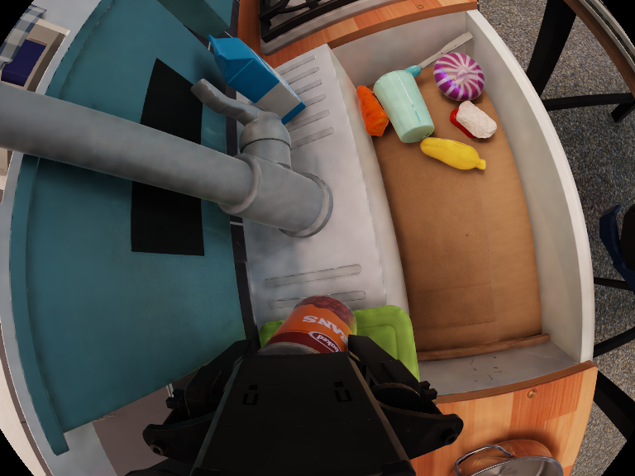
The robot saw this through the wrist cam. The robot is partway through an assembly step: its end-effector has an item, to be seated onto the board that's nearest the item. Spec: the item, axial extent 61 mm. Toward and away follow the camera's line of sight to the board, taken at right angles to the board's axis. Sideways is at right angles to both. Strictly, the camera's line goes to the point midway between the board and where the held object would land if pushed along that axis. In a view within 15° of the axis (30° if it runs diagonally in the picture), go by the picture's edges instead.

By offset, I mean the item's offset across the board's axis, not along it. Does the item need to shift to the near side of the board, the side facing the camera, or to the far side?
far
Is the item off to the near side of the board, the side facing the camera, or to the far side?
near
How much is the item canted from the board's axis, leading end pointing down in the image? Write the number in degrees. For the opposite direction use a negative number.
-17
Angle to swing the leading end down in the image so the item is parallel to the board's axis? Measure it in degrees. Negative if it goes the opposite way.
17
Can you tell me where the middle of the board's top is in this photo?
[324, 367]
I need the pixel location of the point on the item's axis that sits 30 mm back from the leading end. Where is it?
[311, 350]
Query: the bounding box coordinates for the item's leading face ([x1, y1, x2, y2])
[291, 294, 357, 354]
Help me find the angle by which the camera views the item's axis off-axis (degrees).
30°
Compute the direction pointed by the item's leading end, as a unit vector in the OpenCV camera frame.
[0.23, -0.13, 0.96]
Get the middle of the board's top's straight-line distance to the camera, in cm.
19.1 cm
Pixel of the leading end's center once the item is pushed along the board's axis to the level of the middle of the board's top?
[329, 322]
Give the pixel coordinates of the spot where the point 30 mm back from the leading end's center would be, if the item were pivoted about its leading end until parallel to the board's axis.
[300, 339]
